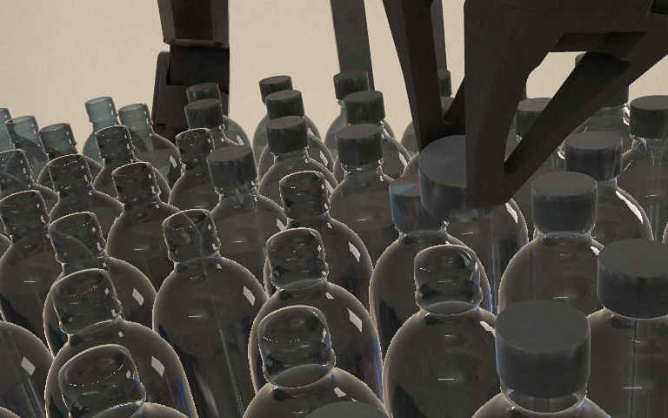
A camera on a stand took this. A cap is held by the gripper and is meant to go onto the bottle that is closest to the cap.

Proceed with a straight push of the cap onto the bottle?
No. Tilt the cap's top 18° away from the camera, pivoting on its lower end. Move the cap 7.0 mm left and 6.1 mm away from the camera. Then guide it straight on.
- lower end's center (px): (459, 195)
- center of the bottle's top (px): (445, 259)
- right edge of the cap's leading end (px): (499, 193)
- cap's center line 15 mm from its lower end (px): (458, 163)
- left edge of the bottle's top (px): (413, 261)
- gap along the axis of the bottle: 29.2 mm
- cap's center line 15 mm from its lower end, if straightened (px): (456, 156)
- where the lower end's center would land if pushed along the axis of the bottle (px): (464, 265)
